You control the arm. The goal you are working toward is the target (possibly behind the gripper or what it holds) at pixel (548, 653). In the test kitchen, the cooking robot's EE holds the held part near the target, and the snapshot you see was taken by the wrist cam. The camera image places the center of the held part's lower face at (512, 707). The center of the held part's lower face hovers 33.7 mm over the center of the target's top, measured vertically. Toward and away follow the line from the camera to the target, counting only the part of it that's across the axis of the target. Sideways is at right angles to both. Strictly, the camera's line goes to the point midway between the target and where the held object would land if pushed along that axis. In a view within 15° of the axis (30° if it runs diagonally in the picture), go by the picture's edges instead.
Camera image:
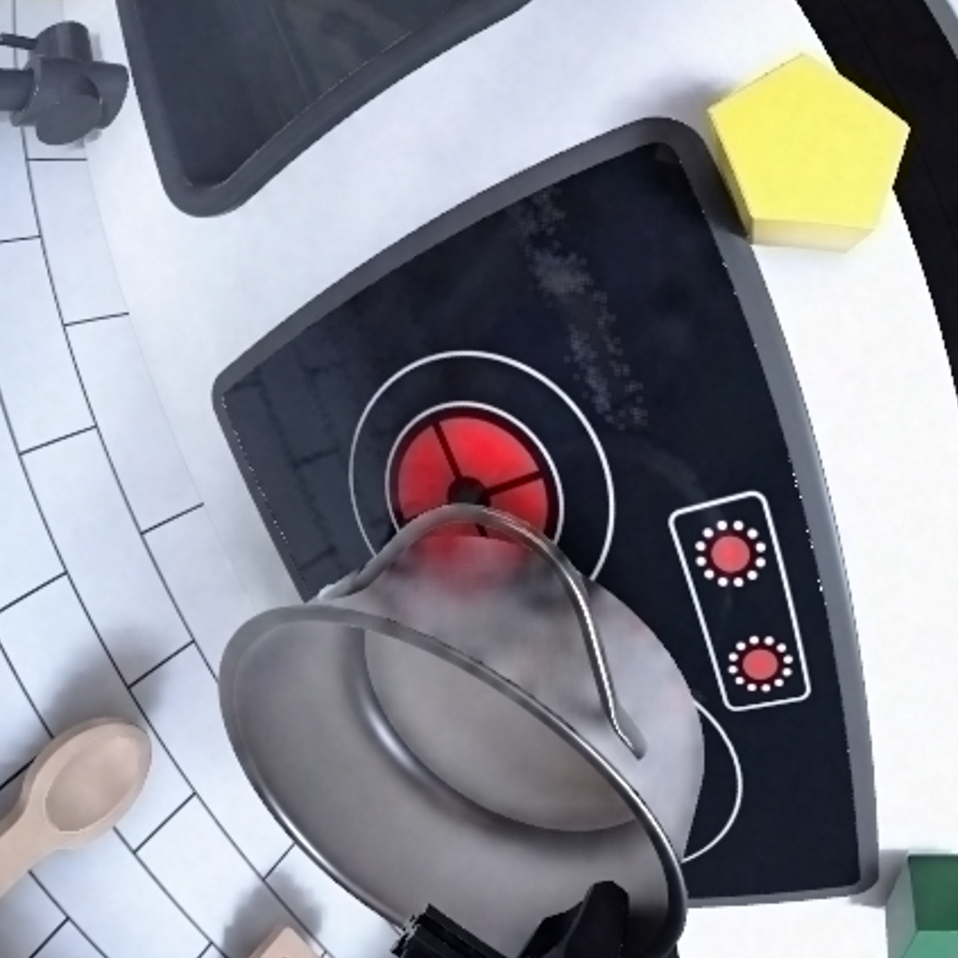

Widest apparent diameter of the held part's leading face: 344 px
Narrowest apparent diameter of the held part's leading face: 238 px
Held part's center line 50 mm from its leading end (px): (419, 839)
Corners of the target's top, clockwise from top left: (219, 395), (668, 135), (860, 884), (491, 895)
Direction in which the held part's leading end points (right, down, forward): [0.38, -0.49, 0.78]
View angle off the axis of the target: 37°
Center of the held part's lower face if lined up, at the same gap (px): (510, 713)
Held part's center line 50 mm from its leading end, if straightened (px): (429, 835)
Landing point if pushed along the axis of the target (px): (551, 647)

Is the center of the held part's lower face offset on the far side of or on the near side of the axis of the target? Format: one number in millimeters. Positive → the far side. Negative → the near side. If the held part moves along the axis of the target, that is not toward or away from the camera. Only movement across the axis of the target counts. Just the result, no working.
-3

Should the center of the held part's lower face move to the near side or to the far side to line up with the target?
Far side

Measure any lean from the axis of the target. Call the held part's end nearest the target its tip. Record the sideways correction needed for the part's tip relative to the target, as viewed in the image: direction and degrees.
Left, 2°

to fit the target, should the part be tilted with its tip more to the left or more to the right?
left

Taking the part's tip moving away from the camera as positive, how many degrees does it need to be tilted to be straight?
5°

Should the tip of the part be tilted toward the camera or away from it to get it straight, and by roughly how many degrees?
Away from the camera, 5°
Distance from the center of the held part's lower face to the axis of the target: 3 mm
